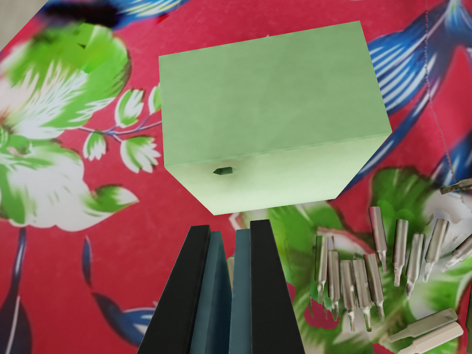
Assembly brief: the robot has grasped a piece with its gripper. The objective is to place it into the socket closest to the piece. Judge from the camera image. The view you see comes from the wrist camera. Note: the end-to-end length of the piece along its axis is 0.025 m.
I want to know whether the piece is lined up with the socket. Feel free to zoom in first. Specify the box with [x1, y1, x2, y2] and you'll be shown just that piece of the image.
[150, 140, 320, 310]
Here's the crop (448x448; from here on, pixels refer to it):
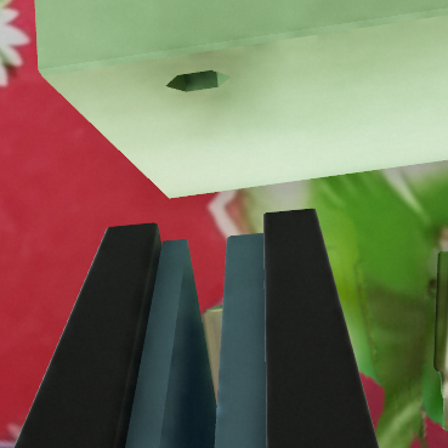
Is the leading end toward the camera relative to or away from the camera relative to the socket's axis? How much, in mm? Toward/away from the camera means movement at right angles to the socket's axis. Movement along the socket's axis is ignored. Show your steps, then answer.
Leading end at (226, 307), socket at (198, 81)
Gap along the axis ≈ 20.9 mm
Pushed straight in, it lands at (201, 95)
Its miss has a component of 14.1 px away from the camera
Scale that way ≈ 3.17 px/mm
Offset = 14.1 / 3.17 = 4.4 mm
Final answer: away, 4.4 mm
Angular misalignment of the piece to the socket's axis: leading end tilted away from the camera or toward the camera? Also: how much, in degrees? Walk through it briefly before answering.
If it were straight, the piece would be seen about 87° from end-on
It's seen about 100° from end-on
Its tail end leans 100 - 87 = 13° away from the camera, so its leading end points toward the camera
Final answer: toward, 13°
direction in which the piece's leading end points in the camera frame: [-0.14, -0.99, 0.06]
